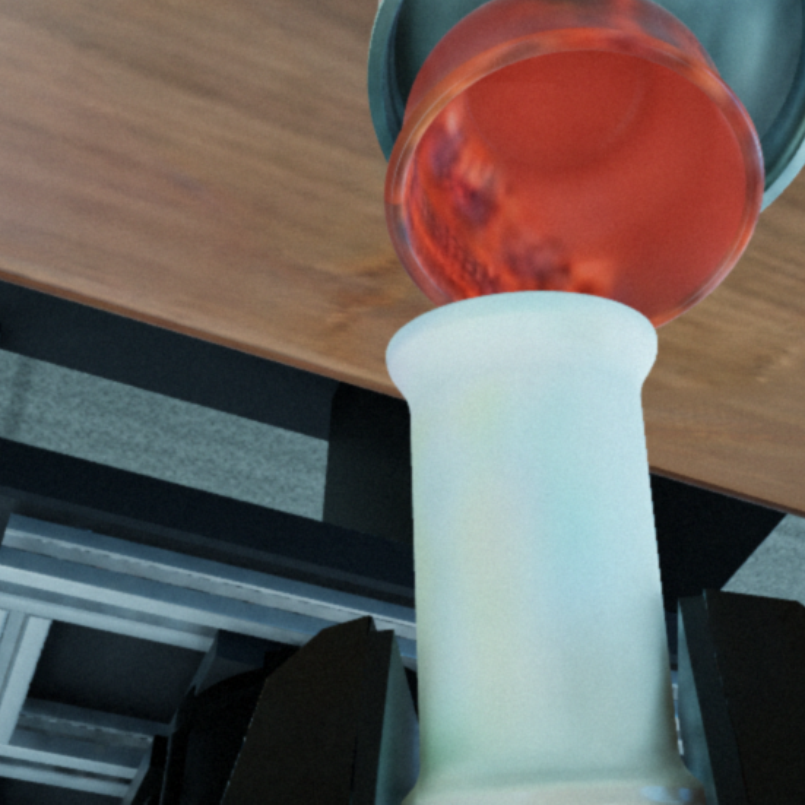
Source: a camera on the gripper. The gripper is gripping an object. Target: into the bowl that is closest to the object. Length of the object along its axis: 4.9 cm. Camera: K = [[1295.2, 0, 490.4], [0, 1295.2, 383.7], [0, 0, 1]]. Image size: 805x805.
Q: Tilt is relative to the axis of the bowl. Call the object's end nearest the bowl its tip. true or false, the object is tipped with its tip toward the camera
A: true

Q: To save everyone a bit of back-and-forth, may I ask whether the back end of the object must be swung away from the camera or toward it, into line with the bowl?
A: Toward

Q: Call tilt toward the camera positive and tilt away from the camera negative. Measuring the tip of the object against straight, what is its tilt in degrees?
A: +26°

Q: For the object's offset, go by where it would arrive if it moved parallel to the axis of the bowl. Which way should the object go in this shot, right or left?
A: It should go right.

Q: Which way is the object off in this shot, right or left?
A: It's off to the left.
